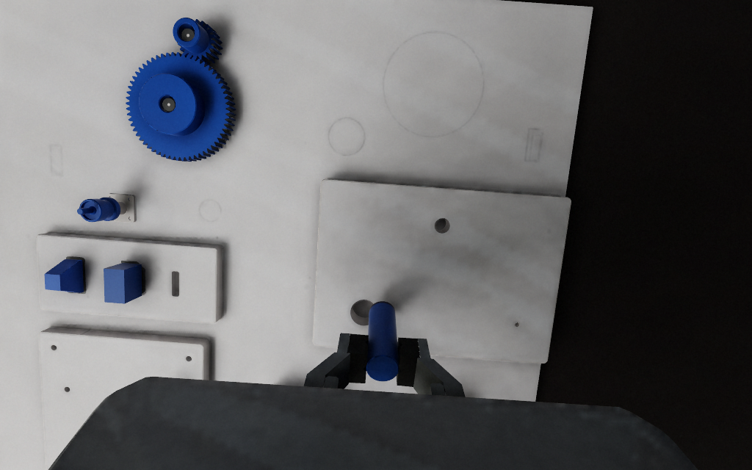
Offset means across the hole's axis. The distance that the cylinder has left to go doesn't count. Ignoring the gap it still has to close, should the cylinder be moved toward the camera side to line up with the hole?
No
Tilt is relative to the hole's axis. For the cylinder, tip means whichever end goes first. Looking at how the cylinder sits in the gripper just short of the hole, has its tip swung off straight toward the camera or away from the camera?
Its tip has swung 12.7° toward the camera.
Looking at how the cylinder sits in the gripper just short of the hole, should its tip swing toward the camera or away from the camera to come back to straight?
Its tip should swing 12.7° away from the camera.
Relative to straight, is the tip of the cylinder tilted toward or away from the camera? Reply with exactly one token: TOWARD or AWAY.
TOWARD
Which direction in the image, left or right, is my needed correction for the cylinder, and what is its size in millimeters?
Left, 11.2 mm
